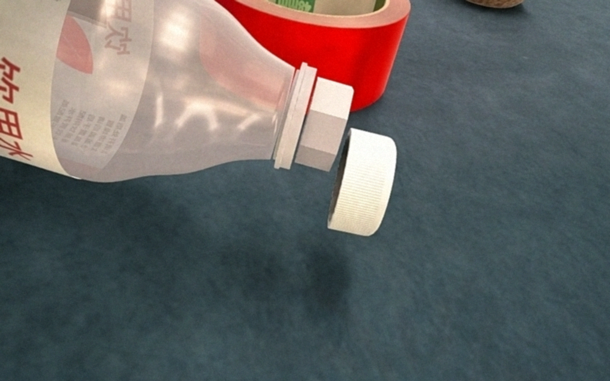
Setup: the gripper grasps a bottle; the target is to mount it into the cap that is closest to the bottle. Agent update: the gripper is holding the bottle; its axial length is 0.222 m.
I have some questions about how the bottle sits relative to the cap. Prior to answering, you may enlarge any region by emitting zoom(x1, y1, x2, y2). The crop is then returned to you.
zoom(30, 0, 410, 380)
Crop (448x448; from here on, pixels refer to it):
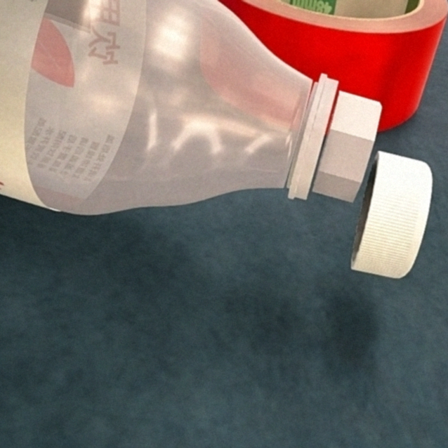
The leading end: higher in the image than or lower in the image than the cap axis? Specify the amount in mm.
higher, 14.7 mm
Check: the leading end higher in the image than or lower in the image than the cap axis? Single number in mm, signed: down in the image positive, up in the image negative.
-14.7
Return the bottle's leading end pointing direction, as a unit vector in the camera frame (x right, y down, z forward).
[0.96, 0.26, 0.05]
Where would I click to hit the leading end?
(366, 152)
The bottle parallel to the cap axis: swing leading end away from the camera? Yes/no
no
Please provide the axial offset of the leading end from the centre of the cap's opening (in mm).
3.1 mm
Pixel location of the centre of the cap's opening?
(364, 210)
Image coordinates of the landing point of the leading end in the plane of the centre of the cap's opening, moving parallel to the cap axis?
(378, 154)
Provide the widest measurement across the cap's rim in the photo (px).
106 px
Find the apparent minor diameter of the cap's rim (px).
7 px
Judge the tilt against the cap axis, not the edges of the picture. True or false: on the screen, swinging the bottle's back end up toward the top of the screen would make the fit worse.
True
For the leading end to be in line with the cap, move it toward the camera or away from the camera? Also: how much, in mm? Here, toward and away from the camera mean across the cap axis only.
Can't tell exactly from this view: probably between 1.0 mm away and 15.0 mm away. I'd look again from closer, or from another side.
